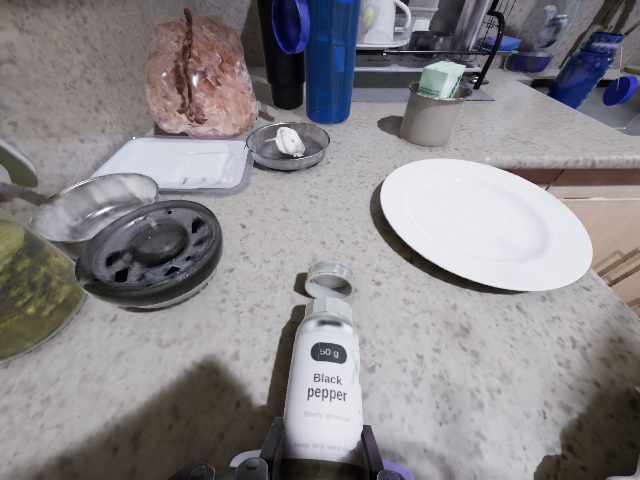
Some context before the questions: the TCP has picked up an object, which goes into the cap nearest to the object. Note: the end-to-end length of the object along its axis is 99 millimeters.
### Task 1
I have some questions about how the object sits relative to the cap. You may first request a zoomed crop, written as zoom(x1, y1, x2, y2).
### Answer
zoom(190, 160, 490, 460)
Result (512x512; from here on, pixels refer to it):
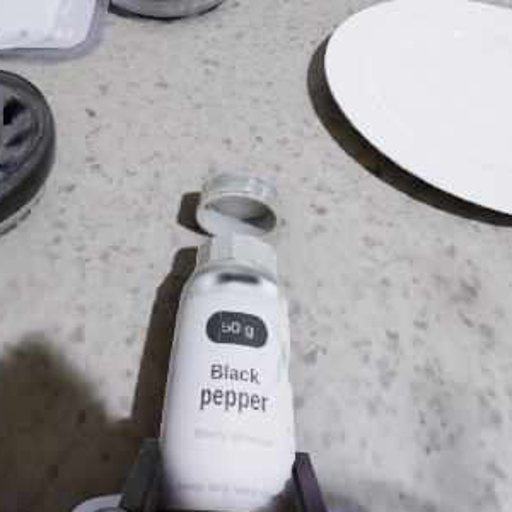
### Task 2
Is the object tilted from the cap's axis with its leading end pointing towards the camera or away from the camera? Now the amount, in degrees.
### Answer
Away, 4°
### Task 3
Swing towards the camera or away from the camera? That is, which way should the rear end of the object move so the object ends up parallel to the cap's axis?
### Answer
Away
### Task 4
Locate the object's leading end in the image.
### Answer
(236, 257)
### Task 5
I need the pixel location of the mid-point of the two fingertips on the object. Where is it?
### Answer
(226, 475)
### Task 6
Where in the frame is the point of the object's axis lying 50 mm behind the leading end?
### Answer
(230, 376)
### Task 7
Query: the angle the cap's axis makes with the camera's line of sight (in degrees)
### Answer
56°
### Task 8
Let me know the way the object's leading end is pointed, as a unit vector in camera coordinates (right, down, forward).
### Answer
[0.07, -0.65, 0.76]
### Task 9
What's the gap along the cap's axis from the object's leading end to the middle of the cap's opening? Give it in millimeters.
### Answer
20.8 mm
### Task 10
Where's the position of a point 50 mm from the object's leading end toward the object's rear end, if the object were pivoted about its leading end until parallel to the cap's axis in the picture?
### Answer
(228, 379)
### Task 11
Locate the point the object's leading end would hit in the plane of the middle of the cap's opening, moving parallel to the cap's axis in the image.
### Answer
(238, 219)
